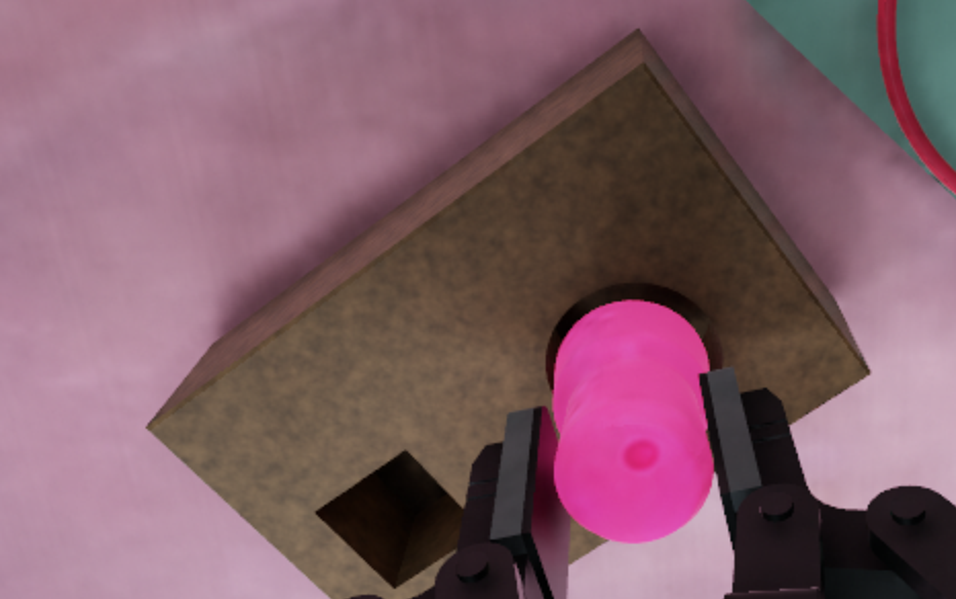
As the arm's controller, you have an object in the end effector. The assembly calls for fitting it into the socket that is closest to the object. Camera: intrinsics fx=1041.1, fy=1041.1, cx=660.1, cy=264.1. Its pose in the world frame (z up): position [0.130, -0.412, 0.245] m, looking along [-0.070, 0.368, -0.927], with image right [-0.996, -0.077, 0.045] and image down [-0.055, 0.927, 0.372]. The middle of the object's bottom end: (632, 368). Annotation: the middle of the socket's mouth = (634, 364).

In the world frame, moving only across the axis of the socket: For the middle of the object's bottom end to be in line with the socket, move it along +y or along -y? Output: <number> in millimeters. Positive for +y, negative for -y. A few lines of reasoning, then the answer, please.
Move right ≈ 0.6 mm, along [-0.99, -0.11, 0.00]
Move farther from the camera ≈ 0.1 mm, along [-0.11, 0.99, 0.00]
y: 0.6 × -0.11 + 0.1 × 0.99 = 0.0 mm
Answer: 0.0
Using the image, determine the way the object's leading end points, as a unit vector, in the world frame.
[-0.02, 0.04, -1.00]
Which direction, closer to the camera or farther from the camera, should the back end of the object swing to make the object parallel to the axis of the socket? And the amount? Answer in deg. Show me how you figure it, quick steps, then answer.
Leading end at (632, 368)
30 mm back along its center line: (633, 435)
If it were straight, that would be at (635, 441)
The difference has a component of 6.0 px closer to the camera
At about 4.56 px/mm, that's 6.0 / 4.56 = 1.3 mm
Its back end leans asin(1.3 / 30) = 2° that way, so its leading end points farther from the camera
Answer: 2° farther
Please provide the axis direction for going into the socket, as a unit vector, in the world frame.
[0.00, 0.00, -1.00]
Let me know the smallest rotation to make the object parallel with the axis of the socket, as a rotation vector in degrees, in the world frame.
[-2, -1, 0]
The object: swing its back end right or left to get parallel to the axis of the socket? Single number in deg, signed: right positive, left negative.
1
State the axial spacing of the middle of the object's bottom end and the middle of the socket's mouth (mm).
1.7
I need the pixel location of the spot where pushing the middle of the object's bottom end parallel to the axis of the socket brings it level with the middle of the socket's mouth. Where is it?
(632, 364)
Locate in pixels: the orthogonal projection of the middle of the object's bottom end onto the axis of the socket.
(634, 368)
